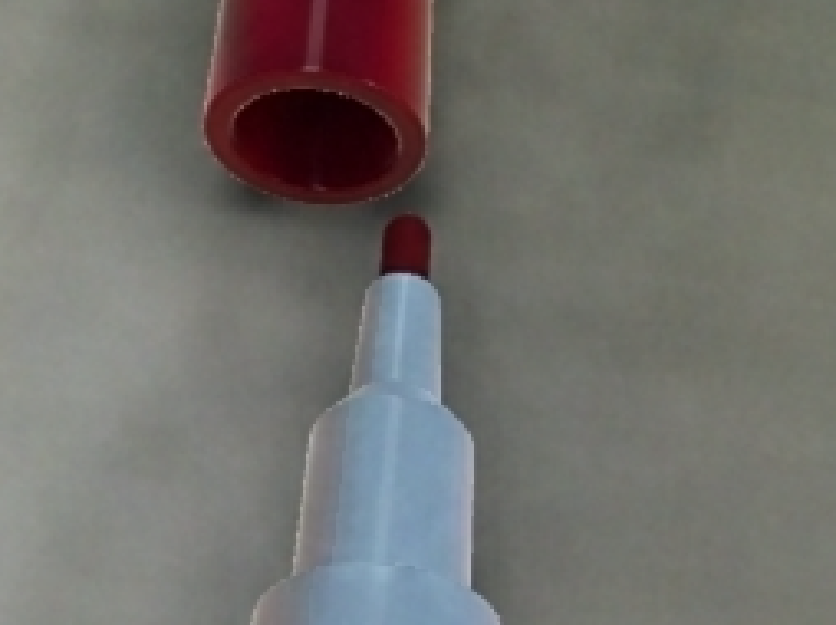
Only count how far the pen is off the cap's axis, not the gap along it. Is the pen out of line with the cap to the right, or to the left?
right
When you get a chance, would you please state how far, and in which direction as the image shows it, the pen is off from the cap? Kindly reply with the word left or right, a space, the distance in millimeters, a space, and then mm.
right 7.3 mm
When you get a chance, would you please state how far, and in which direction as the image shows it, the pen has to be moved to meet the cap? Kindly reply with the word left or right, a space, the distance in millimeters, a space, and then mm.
left 7.3 mm
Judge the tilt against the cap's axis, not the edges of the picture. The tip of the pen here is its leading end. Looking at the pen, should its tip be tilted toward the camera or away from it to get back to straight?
toward
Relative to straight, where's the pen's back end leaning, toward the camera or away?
It's leaning toward the camera.
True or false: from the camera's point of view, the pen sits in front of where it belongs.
True
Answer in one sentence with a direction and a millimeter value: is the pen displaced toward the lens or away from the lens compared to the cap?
It is displaced 3.1 mm toward the lens.
